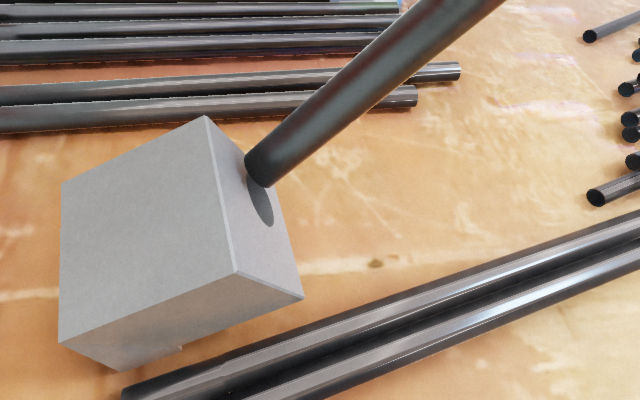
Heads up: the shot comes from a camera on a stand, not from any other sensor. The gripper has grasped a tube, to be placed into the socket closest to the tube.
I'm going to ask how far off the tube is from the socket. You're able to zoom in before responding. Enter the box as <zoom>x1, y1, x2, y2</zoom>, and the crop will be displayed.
<zoom>160, 50, 390, 280</zoom>
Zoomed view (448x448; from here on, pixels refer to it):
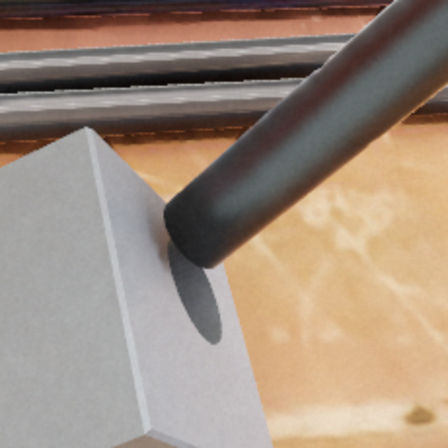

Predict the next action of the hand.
Swing the tube's tail end 13.1° down in the image and 17.8° farther from the camera, pivoting on its leading end. Shift the tube 7 mm down in the image and 5 mm farther from the camera. Then slide it straight in.
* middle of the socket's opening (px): (195, 289)
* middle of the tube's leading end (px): (193, 233)
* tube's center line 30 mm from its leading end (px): (359, 93)
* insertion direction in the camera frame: [-0.91, 0.38, 0.15]
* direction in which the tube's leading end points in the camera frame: [-0.73, 0.51, 0.46]
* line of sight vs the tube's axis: 58.4°
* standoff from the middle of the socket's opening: 4 mm
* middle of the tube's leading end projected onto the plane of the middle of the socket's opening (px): (164, 246)
